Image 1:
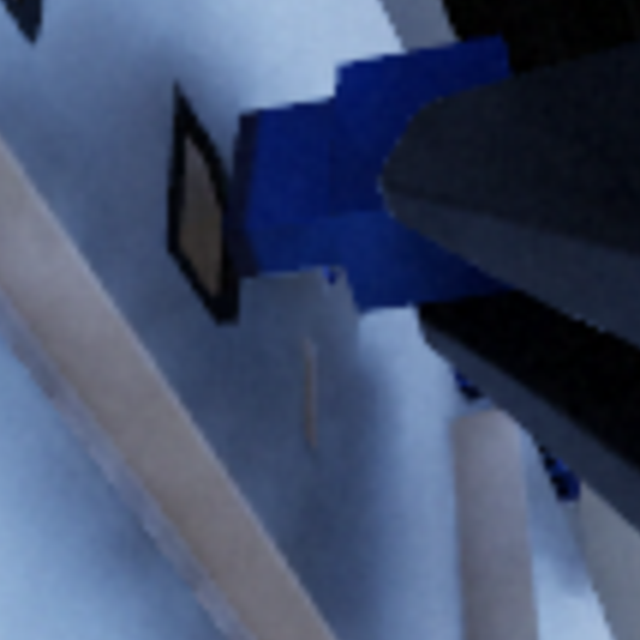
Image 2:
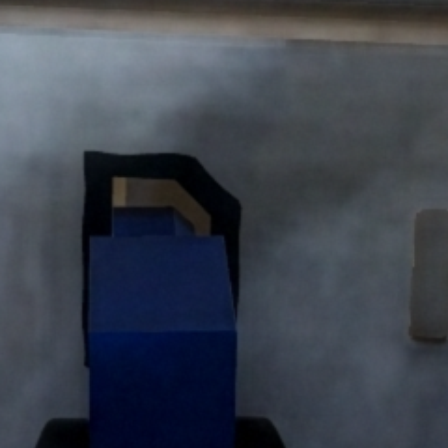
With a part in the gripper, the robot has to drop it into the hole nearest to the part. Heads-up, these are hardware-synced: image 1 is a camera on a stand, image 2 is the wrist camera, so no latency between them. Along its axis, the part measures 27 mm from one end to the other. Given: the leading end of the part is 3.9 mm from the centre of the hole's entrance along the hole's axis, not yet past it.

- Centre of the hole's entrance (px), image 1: (206, 215)
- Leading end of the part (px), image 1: (242, 201)
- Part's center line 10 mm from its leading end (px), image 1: (344, 185)
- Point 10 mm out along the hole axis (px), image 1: (302, 182)
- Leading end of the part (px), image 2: (152, 282)
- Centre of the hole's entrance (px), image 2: (159, 265)
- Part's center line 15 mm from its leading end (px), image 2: (157, 365)
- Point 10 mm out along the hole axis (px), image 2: (148, 307)
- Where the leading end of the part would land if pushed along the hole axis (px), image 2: (157, 266)
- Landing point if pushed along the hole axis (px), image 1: (205, 214)
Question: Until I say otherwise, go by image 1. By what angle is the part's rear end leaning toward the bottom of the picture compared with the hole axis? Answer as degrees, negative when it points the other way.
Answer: 10
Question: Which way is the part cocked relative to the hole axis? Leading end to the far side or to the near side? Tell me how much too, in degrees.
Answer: 1° to the near side
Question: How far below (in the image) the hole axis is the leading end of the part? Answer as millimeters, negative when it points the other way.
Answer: 0
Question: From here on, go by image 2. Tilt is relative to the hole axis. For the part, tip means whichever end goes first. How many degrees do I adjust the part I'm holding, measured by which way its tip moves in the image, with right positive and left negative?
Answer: 9°
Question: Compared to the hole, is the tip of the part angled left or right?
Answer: Left.
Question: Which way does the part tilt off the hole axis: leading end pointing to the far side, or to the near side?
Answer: Near side
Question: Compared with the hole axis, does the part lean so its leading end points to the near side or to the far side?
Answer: Near side
